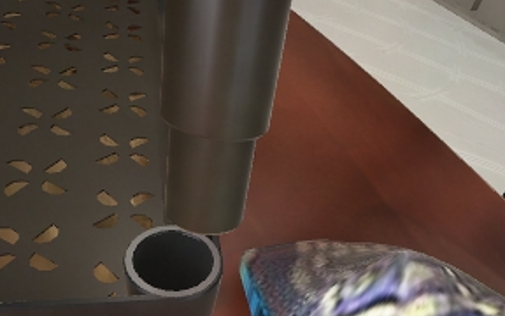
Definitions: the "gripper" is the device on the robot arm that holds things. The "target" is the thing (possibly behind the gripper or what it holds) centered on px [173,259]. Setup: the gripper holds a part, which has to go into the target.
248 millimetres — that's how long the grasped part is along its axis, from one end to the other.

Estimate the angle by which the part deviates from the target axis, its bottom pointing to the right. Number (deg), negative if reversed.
0
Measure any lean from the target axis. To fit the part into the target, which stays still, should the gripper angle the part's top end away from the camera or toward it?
Angle the top end 14 degrees toward the camera.
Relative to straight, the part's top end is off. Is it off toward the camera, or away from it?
away
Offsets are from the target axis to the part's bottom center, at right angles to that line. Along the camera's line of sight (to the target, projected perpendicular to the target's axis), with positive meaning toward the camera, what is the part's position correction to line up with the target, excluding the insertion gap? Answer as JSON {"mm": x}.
{"mm": 2.5}
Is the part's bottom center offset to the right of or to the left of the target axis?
Right
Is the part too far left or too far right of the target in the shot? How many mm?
Right, 4.6 mm
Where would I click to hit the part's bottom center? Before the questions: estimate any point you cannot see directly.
(203, 215)
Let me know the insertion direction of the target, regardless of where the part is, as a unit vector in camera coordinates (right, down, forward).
[-0.21, 0.66, 0.73]
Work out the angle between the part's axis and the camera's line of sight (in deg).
60°
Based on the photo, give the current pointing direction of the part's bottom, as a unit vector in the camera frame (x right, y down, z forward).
[-0.19, 0.82, 0.54]
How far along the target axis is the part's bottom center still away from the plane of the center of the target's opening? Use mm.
9.6 mm
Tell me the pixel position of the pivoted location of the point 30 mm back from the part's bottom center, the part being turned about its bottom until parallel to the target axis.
(224, 48)
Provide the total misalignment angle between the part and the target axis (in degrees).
14°
